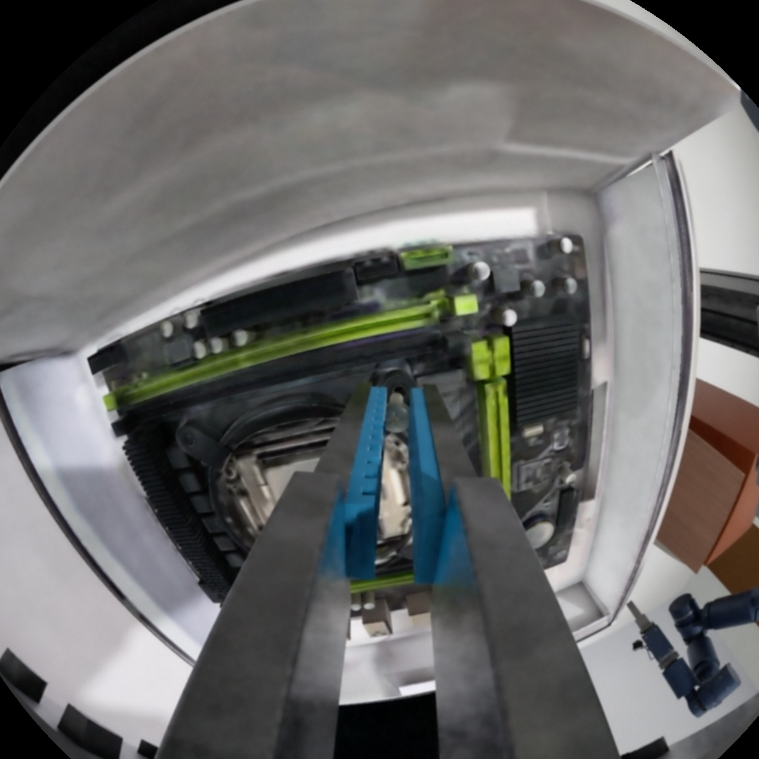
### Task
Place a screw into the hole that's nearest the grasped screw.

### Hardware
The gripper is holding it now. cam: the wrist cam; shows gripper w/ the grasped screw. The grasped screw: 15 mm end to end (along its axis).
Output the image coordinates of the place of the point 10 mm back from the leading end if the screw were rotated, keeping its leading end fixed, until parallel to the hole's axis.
(400, 410)
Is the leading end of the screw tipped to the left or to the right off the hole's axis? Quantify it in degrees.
7 deg right
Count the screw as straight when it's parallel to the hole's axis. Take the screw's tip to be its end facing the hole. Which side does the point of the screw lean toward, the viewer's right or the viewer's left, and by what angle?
The viewer's right, 7°
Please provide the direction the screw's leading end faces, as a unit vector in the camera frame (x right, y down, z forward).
[0.02, -0.41, 0.91]
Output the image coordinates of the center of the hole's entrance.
(399, 392)
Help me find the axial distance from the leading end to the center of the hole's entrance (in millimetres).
5.8
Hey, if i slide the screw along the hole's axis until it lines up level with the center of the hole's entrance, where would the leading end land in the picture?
(394, 392)
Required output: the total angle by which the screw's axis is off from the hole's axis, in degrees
7
